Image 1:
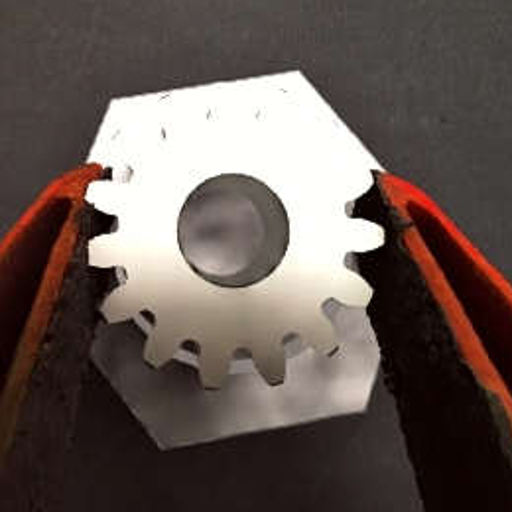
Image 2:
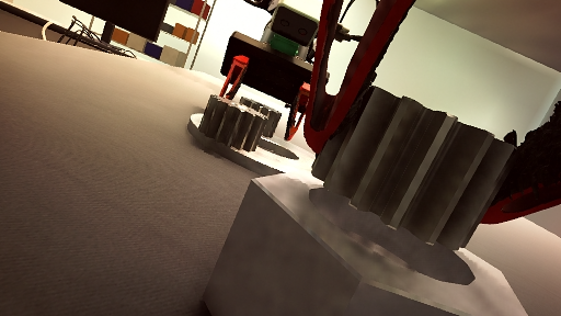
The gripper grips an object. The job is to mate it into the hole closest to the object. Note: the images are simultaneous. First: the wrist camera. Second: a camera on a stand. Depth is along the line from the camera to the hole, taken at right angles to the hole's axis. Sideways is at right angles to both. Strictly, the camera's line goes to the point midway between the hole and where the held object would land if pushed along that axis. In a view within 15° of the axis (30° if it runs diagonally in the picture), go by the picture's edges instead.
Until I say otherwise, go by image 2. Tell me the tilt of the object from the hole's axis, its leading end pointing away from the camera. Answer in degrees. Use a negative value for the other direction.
-1
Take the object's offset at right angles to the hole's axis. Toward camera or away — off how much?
2.3 mm away from the camera.
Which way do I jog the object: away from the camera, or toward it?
toward
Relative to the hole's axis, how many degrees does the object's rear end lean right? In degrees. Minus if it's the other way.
+1
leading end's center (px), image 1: (221, 231)
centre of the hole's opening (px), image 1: (234, 250)
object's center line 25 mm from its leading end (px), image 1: (233, 229)
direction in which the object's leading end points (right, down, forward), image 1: [-0.04, 0.17, 0.99]
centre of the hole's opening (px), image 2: (386, 228)
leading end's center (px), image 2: (382, 203)
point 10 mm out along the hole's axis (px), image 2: (404, 193)
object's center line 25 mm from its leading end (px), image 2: (427, 116)
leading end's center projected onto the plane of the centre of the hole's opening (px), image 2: (374, 219)
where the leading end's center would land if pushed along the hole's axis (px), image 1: (219, 232)
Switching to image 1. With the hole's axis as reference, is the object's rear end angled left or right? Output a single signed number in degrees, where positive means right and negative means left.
+1
